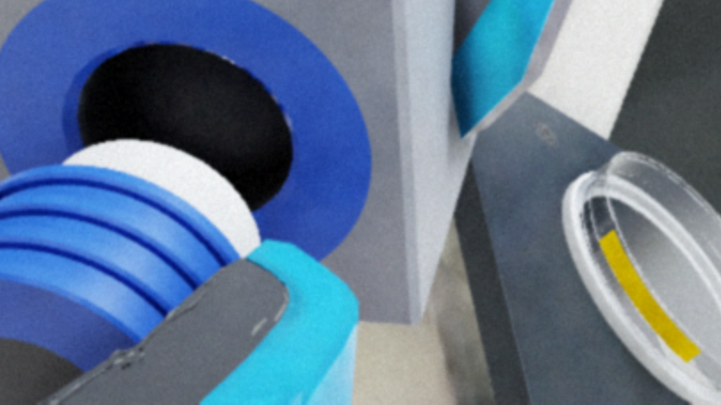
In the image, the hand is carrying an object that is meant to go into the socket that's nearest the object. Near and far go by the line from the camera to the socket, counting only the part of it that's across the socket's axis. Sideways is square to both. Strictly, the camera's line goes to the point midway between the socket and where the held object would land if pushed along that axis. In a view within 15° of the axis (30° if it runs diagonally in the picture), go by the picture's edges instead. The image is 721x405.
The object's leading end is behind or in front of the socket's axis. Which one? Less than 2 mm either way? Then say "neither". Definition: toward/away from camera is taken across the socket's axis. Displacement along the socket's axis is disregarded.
behind
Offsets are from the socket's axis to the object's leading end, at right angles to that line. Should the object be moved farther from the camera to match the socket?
No
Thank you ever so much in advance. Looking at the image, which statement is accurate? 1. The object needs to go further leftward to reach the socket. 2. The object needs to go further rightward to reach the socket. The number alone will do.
1
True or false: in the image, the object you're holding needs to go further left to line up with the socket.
True
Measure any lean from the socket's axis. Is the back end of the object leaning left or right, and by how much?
Left, 3.8°
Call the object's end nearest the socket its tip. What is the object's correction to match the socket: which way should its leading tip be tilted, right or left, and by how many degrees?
Left, 3.8 degrees
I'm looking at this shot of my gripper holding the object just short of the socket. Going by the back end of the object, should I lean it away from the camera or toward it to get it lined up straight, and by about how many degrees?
Away from the camera, 1.9°
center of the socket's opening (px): (181, 142)
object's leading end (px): (154, 231)
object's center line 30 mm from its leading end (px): (56, 368)
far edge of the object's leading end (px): (111, 303)
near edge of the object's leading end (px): (200, 155)
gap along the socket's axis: 15 mm
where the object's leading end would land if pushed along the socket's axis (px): (190, 170)
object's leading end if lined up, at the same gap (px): (144, 202)
